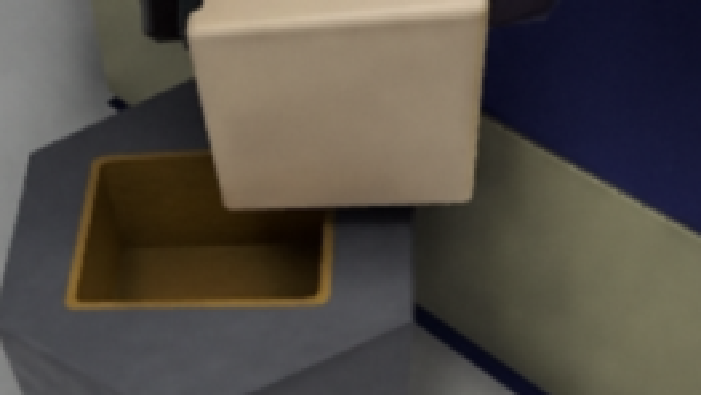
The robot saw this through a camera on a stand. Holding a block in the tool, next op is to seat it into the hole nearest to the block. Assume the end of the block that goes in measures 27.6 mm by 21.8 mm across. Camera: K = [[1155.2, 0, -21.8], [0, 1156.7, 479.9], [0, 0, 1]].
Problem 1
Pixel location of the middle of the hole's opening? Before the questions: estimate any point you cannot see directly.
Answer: x=202, y=225
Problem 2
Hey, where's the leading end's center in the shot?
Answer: x=348, y=133
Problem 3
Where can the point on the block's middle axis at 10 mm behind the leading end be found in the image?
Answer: x=348, y=72
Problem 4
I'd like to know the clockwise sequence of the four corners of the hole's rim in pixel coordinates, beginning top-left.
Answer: x=100, y=161, x=328, y=148, x=319, y=298, x=74, y=302
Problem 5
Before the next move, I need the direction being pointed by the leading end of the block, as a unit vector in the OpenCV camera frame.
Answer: [0.28, 0.40, 0.87]
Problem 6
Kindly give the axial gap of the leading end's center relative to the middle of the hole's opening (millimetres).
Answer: 6
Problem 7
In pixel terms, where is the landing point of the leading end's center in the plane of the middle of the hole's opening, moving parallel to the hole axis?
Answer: x=348, y=169
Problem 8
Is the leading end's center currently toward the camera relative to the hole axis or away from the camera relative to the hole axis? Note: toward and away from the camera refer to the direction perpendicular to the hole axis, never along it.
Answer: Away
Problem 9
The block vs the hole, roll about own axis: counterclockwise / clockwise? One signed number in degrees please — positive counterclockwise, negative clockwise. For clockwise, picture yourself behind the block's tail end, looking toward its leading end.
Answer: 0
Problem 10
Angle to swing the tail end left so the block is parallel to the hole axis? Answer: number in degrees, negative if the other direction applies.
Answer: -1
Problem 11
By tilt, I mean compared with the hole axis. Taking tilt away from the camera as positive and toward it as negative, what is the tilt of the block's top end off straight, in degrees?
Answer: -6°
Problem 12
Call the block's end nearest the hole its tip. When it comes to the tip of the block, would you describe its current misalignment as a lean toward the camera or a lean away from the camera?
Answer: Away
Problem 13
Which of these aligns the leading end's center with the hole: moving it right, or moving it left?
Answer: Left
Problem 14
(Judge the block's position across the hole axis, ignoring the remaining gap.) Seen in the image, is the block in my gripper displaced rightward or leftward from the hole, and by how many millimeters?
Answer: Rightward, 18 mm
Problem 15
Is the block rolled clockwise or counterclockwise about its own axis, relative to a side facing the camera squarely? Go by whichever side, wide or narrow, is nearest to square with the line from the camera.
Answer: Clockwise
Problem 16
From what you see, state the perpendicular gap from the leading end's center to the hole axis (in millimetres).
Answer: 19
